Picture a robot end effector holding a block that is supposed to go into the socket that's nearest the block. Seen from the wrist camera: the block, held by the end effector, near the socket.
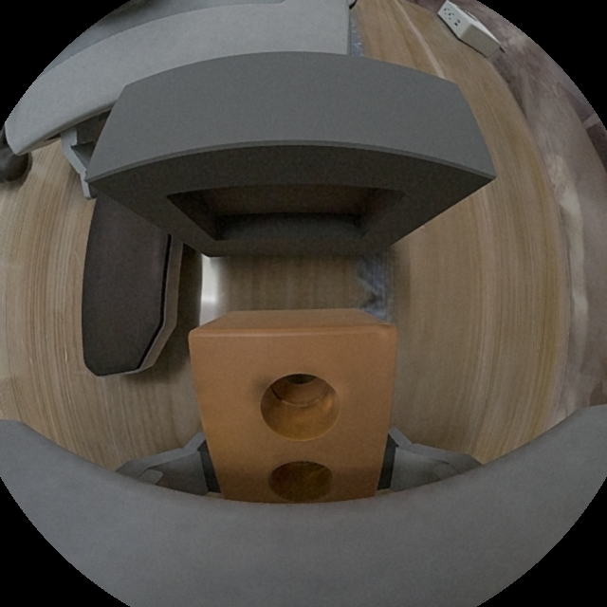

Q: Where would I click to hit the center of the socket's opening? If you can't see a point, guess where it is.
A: (286, 218)

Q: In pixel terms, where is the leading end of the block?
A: (293, 316)

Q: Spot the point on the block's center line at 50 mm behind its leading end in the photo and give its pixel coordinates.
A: (297, 447)

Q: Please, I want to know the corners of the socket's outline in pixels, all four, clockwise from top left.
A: (163, 195), (408, 191), (361, 239), (215, 240)

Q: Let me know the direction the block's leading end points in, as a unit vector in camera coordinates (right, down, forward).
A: [-0.02, -1.00, -0.09]

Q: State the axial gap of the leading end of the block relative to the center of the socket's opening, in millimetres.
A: 28.4 mm

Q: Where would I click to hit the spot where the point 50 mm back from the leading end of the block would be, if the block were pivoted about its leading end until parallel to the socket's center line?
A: (296, 456)

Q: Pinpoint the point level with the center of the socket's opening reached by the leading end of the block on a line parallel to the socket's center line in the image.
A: (292, 227)

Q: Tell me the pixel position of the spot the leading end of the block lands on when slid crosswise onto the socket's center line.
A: (286, 318)

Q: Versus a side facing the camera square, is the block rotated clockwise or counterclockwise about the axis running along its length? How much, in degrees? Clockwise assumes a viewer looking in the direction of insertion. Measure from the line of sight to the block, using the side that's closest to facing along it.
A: counterclockwise, 1 deg

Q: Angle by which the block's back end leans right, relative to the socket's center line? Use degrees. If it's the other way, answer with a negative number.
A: 1

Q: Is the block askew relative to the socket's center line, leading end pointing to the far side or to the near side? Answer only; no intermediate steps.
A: near side

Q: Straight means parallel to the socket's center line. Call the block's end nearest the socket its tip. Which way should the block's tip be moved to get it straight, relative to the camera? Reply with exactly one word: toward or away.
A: away

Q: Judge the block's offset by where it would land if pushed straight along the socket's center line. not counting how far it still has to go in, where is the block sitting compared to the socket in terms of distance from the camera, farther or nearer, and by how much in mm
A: farther, 8.6 mm

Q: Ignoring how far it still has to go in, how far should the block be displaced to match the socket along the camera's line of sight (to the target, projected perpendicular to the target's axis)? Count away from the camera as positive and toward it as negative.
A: -8.6 mm
